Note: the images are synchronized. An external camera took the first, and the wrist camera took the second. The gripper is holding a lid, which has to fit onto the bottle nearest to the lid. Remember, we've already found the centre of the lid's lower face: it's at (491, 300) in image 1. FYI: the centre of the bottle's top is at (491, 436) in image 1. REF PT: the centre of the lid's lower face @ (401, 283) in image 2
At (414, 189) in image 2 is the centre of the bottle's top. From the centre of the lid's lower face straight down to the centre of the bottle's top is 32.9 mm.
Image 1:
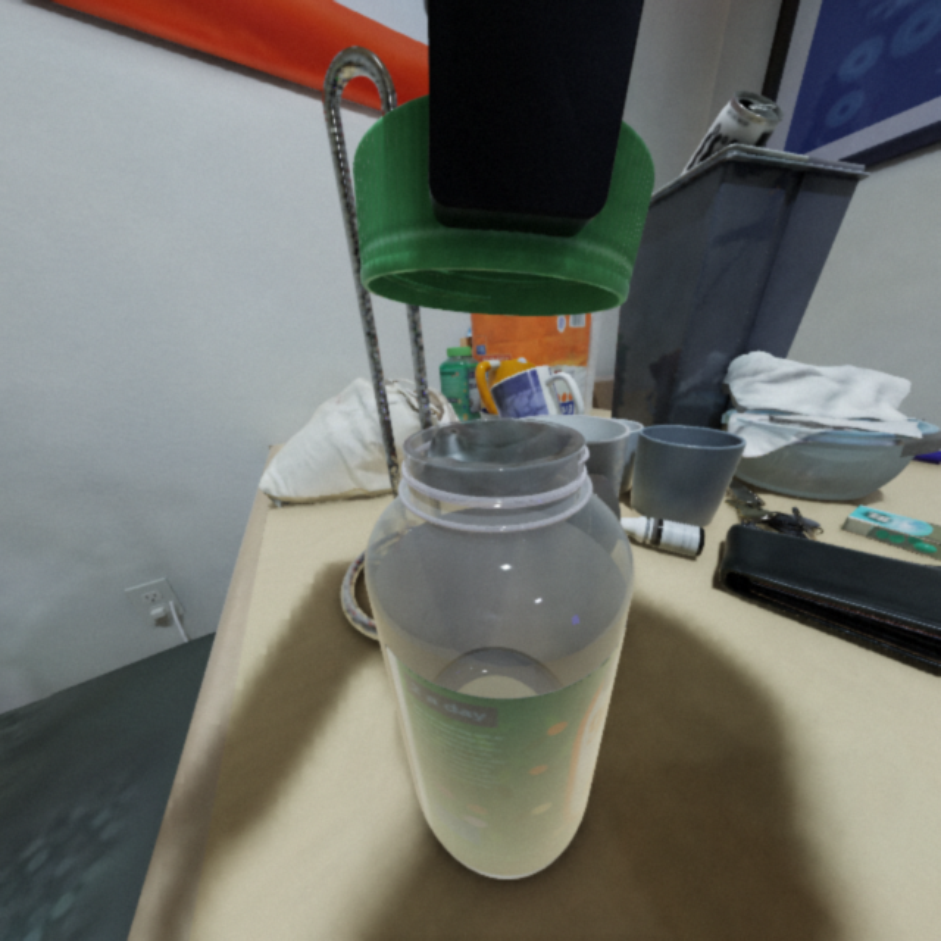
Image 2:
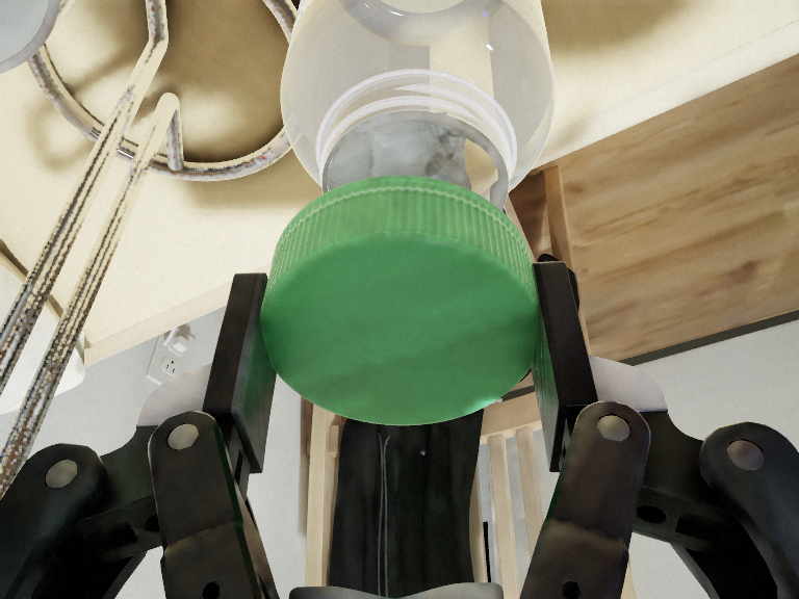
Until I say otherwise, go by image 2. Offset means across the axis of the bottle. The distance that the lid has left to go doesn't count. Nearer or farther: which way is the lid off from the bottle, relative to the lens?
Nearer
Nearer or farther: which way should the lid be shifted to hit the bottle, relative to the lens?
Farther
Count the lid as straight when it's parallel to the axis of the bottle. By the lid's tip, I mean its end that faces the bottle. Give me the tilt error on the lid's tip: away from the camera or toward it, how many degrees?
Away from the camera, 6°
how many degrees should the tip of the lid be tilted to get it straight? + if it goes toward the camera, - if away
+6°
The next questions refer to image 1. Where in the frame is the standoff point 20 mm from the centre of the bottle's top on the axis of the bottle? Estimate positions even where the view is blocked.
(489, 358)
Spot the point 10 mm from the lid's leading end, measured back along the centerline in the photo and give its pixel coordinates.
(495, 249)
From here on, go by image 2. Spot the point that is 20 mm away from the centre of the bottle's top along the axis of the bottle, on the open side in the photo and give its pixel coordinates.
(413, 245)
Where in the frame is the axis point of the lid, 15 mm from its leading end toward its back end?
(400, 331)
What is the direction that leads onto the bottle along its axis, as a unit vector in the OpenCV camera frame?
[0.03, -0.77, 0.64]
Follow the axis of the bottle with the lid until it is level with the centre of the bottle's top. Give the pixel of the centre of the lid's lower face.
(405, 187)
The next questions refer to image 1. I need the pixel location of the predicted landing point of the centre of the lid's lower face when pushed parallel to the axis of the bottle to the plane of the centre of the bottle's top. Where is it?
(493, 433)
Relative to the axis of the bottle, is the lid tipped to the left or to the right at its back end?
right
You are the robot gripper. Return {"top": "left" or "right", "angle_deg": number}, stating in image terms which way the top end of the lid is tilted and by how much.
{"top": "right", "angle_deg": 6}
